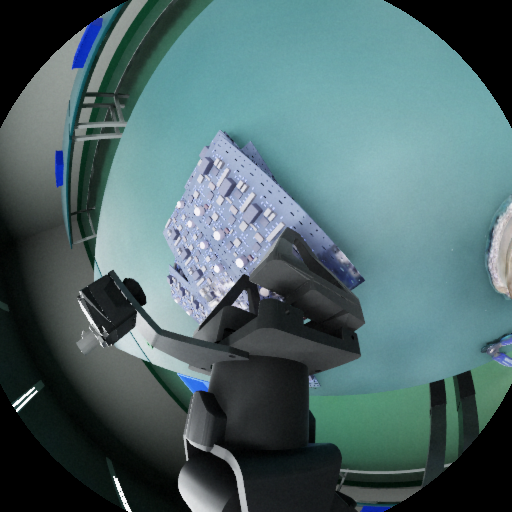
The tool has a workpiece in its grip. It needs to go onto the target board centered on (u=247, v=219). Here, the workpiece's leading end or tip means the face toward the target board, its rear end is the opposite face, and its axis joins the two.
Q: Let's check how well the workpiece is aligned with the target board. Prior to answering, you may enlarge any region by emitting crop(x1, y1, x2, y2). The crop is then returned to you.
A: crop(100, 80, 410, 390)
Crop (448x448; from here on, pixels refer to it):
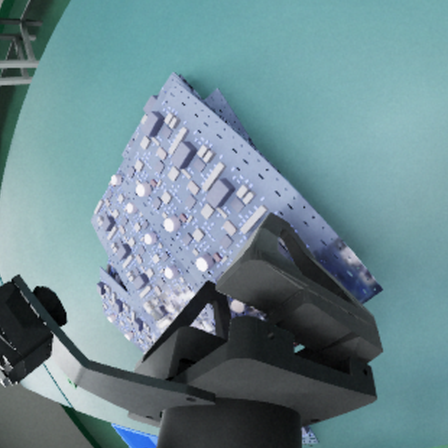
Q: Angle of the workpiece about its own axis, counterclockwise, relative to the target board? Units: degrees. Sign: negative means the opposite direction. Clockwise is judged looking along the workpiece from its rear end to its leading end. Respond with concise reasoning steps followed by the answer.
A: Across its leading end, its midline runs from (145, 137) to (318, 332)
Matched to the target board, that would run from (146, 135) to (315, 334)
So it's rolled about 2° counterclockwise
So: 2
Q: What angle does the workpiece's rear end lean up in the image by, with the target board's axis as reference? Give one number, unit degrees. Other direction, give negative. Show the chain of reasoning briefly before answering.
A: Leading end at (223, 224)
10 mm back along its center line: (215, 227)
If it were straight, that would be at (215, 227)
The difference has a component of 0.5 px up in the image
At about 1.59 px/mm, that's 0.5 / 1.59 = 0.3 mm
Its rear end leans asin(0.3 / 10) = 2° that way, so its leading end points down in the image
So: 2
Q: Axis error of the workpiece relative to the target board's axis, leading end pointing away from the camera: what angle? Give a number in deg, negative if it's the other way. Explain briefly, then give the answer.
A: Leading end at (223, 224)
10 mm back along its center line: (215, 227)
If it were straight, that would be at (215, 227)
The difference has a component of 0.1 px away from the camera
At about 1.26 px/mm, that's 0.1 / 1.26 = 0.1 mm
Its rear end leans asin(0.1 / 10) = 1° that way, so its leading end points towards the camera
So: -1
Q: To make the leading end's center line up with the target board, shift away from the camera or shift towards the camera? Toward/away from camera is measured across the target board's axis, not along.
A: away
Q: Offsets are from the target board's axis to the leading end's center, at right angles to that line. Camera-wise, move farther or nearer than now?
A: Farther
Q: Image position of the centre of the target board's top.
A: (213, 201)
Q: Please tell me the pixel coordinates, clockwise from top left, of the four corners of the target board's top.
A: (171, 73), (356, 258), (254, 330), (120, 169)
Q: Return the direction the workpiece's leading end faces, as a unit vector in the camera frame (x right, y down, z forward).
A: [0.54, -0.30, 0.79]
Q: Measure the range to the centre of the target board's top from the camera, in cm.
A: 21.0 cm
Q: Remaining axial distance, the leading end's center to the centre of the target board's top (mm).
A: 17.3 mm
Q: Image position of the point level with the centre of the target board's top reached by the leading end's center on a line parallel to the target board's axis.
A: (236, 218)
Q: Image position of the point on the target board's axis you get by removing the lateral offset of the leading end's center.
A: (199, 206)
